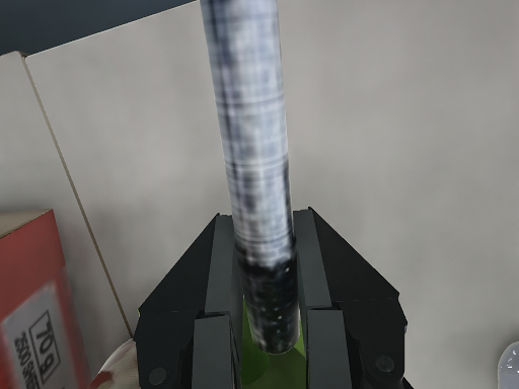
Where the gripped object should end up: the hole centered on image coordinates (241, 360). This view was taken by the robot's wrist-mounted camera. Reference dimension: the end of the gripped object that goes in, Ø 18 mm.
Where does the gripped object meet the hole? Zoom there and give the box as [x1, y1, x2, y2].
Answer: [140, 159, 370, 389]
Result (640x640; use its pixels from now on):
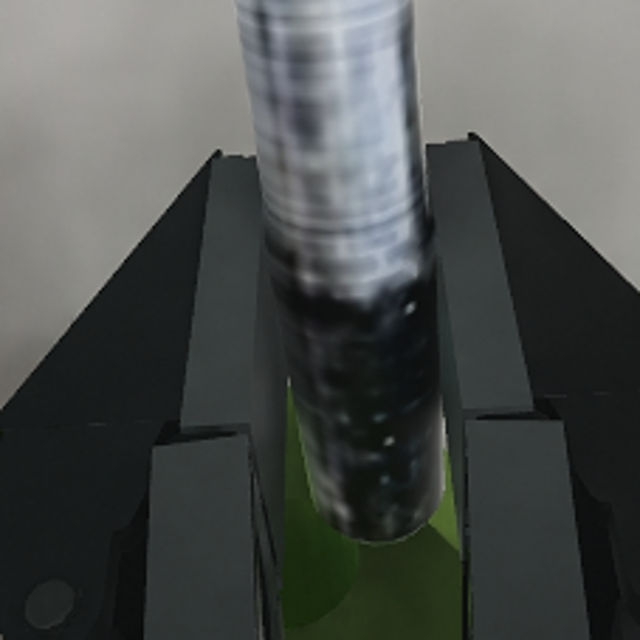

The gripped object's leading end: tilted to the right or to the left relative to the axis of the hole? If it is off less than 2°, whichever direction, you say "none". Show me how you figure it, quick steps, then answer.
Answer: Leading end at (379, 502)
50 mm back along its center line: (341, 160)
If it were straight, that would be at (338, 167)
The difference has a component of 4.9 px to the right
At about 9.47 px/mm, that's 4.9 / 9.47 = 0.5 mm
Its tail end leans asin(0.5 / 50) = 1° that way, so its leading end points to the left
Final answer: none

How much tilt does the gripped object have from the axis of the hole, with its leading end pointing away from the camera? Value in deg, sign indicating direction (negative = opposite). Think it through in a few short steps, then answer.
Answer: If it were straight, the gripped object would be seen about 41° from end-on
It's seen about 43° from end-on
Its tail end leans 43 - 41 = 2° further from the camera, so its leading end points nearer to the camera
Final answer: -2

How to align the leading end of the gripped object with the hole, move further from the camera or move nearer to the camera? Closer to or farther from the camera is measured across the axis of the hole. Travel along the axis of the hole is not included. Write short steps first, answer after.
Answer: Leading end at (379, 502), hole at (283, 560)
Gap along the axis ≈ 2.5 mm
Pushed straight in, it lands at (381, 516)
Its miss has a component of 26.7 px further from the camera
Scale that way ≈ 6.61 px/mm
Offset = 26.7 / 6.61 = 4.0 mm
Final answer: Nearer

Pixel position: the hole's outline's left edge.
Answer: (207, 574)

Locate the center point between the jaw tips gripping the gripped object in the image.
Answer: (352, 241)

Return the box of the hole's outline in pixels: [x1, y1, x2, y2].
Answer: [208, 499, 359, 630]

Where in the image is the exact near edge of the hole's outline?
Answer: (290, 630)

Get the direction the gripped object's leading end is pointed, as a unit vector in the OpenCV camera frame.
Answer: [0.10, 0.89, 0.44]

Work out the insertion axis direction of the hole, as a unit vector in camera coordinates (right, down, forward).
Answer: [0.11, 0.88, 0.46]
